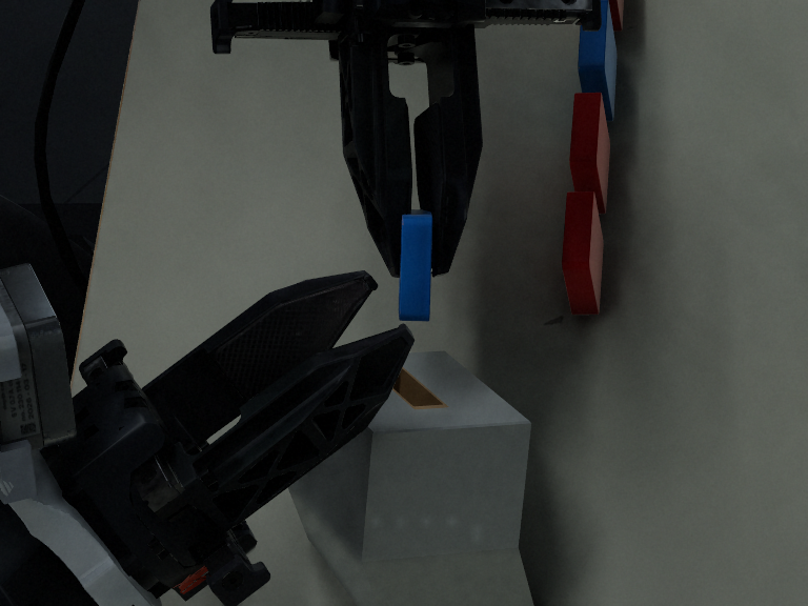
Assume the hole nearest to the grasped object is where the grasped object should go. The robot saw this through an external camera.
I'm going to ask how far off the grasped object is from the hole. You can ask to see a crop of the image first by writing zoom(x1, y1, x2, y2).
zoom(260, 120, 570, 430)
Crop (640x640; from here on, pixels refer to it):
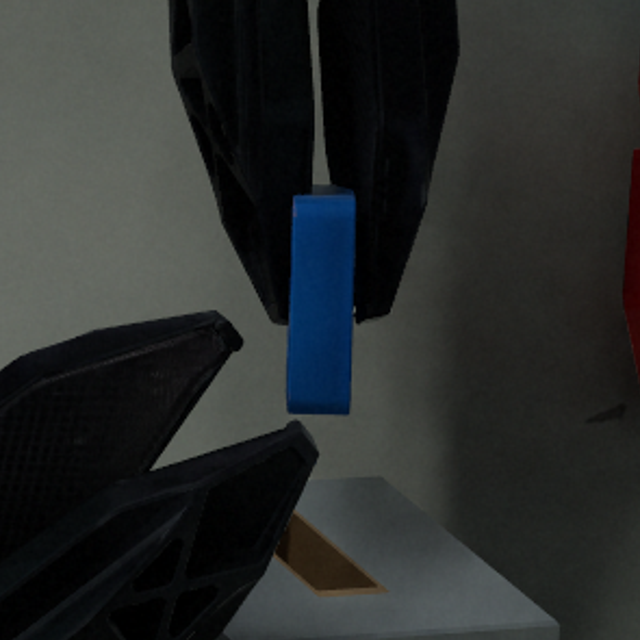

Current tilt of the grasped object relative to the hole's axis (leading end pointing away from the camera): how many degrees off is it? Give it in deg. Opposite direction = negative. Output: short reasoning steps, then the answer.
If it were straight, the grasped object would be seen about 72° from end-on
It's seen about 84° from end-on
Its tail end leans 84 - 72 = 12° away from the camera, so its leading end points toward the camera
Answer: -12

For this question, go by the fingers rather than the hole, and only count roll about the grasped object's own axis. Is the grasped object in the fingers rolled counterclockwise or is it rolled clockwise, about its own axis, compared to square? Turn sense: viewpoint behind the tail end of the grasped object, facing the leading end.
Clockwise

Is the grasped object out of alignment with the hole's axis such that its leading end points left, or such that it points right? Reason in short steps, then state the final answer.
Leading end at (317, 404)
30 mm back along its center line: (323, 204)
If it were straight, that would be at (334, 213)
The difference has a component of 12.2 px left
At about 6.73 px/mm, that's 12.2 / 6.73 = 1.8 mm
Its tail end leans asin(1.8 / 30) = 3° that way, so its leading end points right
Answer: Right

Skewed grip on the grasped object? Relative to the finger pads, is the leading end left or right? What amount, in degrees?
0°

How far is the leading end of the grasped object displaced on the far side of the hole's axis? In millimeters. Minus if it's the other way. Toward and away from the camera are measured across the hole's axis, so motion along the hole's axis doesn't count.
2.3

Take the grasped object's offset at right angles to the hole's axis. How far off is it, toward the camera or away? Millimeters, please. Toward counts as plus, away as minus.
-2.3 mm

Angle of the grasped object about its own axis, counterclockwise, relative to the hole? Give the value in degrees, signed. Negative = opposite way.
-23
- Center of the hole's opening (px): (304, 550)
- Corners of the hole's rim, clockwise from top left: (232, 515), (292, 511), (379, 586), (317, 591)
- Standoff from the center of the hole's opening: 22.5 mm
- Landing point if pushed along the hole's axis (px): (304, 545)
